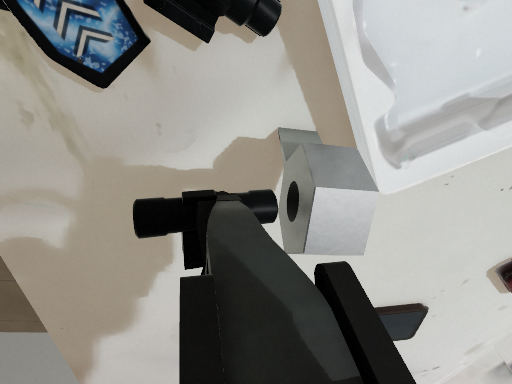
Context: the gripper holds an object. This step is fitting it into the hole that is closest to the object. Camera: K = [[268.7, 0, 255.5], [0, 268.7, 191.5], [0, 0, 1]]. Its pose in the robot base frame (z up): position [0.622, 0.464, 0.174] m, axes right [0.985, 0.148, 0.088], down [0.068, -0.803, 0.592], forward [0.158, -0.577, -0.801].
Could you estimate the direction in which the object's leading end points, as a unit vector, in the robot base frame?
[0.98, 0.03, -0.20]

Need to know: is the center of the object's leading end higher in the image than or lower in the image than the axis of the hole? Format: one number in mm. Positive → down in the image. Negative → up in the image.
2.8

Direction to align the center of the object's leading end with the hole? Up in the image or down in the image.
Up

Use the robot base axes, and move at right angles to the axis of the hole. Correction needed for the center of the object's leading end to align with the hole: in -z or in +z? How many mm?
-z, 2.4 mm

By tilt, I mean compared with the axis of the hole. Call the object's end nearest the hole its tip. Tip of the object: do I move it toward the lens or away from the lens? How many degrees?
Toward the lens, 8°

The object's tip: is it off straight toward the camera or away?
Away, by 8°.

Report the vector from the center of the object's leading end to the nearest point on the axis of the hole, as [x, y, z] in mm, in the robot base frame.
[0.0, 1.7, -2.4]

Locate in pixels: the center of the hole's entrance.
(292, 201)

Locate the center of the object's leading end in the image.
(272, 205)

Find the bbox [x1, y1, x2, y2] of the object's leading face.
[266, 188, 279, 222]

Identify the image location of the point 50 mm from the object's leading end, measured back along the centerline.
(169, 215)

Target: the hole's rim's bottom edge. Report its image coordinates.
(291, 221)

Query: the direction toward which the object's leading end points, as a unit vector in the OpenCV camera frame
[0.95, -0.08, 0.30]

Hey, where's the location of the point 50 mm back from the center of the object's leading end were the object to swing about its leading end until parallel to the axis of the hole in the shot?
(170, 199)

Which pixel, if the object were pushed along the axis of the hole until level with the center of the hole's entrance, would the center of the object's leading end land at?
(292, 206)

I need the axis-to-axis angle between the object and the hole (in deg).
12°
